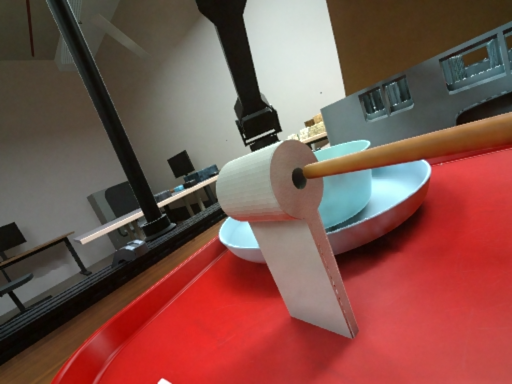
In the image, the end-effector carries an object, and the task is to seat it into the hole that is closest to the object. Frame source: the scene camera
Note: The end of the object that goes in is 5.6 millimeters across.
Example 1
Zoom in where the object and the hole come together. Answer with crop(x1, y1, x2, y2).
crop(260, 130, 360, 230)
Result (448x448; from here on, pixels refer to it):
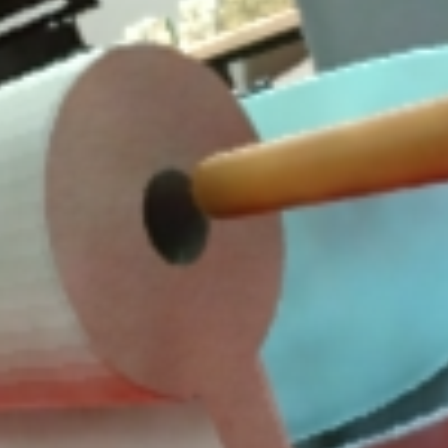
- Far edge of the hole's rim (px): (207, 210)
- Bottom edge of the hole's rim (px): (187, 266)
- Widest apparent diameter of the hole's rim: 100 px
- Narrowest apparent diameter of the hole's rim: 65 px
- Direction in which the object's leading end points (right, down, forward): [-0.63, 0.11, 0.77]
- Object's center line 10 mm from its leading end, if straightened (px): (316, 166)
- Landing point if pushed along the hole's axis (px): (183, 196)
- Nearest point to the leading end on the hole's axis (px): (200, 212)

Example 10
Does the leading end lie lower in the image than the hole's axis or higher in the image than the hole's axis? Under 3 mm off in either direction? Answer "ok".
ok

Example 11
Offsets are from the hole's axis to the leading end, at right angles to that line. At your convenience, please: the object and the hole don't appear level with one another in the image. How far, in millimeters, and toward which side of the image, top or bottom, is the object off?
Toward the top, 2 mm
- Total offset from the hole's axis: 2 mm
